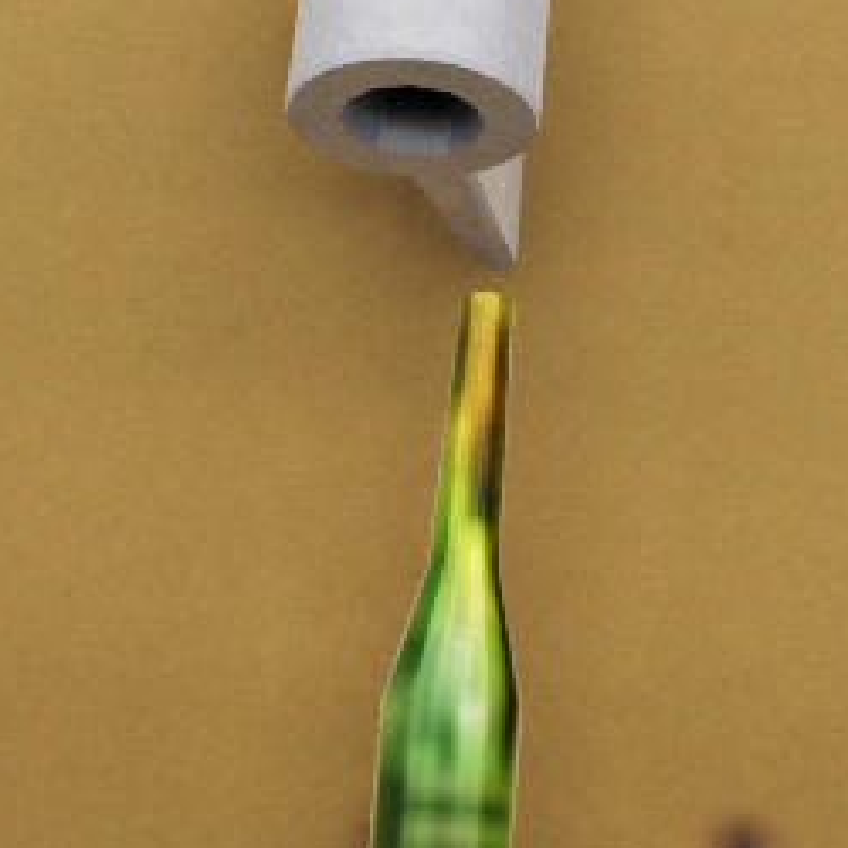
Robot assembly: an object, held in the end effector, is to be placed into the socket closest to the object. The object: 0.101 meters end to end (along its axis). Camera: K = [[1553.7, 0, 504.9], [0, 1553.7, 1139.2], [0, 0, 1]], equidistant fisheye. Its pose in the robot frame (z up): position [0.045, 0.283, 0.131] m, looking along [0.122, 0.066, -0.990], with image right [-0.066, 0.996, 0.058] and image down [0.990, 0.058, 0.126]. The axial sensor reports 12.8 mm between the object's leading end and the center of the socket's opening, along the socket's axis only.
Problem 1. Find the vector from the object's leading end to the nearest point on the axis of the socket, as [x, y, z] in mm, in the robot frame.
[0.0, -5.5, -0.4]
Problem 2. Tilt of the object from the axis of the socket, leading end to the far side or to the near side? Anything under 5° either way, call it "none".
none
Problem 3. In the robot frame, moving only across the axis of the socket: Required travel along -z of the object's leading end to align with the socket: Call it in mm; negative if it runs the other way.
0.4
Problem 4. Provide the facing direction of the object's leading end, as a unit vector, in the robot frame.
[-1.00, 0.01, -0.02]
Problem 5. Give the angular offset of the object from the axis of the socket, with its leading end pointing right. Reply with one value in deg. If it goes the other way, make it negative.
1
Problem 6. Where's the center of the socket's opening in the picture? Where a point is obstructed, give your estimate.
(411, 121)
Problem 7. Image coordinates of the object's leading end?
(487, 303)
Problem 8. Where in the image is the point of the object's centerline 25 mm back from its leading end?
(452, 703)
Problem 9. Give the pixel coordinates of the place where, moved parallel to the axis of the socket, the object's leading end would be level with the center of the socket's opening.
(502, 124)
